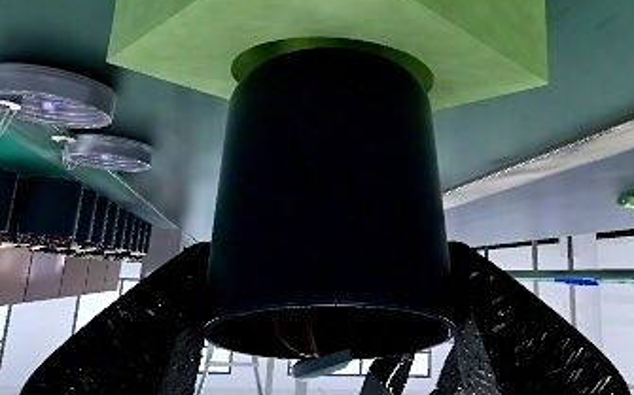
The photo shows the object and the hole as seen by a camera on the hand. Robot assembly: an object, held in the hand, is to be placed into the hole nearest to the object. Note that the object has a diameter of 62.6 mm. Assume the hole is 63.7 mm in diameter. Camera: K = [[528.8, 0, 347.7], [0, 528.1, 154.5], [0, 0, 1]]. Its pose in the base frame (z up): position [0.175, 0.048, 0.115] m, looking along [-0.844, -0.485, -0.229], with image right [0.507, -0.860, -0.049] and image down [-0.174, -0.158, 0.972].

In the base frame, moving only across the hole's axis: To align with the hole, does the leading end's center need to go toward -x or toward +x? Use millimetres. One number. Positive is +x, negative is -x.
0.7
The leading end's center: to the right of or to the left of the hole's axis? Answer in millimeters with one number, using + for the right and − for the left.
-0.2
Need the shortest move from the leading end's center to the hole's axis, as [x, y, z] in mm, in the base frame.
[0.7, 0.1, 0.0]
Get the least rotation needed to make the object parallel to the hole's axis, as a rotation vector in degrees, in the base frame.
[6, -17, 0]
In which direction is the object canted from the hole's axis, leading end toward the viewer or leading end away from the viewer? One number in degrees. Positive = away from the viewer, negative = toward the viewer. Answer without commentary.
18
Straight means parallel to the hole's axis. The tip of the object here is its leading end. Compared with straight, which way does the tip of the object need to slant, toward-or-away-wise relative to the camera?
Toward the camera
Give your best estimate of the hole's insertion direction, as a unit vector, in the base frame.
[0.00, 0.00, -1.00]
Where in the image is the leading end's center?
(330, 112)
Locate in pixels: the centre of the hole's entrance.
(332, 81)
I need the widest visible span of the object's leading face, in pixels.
198
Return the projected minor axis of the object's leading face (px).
117
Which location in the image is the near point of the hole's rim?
(335, 37)
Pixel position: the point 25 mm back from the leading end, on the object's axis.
(330, 182)
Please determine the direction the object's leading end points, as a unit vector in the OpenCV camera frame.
[-0.02, -0.86, 0.52]
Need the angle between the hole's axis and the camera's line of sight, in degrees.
69
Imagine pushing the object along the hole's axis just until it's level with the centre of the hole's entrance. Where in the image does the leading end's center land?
(332, 82)
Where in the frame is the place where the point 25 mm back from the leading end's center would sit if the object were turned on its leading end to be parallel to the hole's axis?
(325, 190)
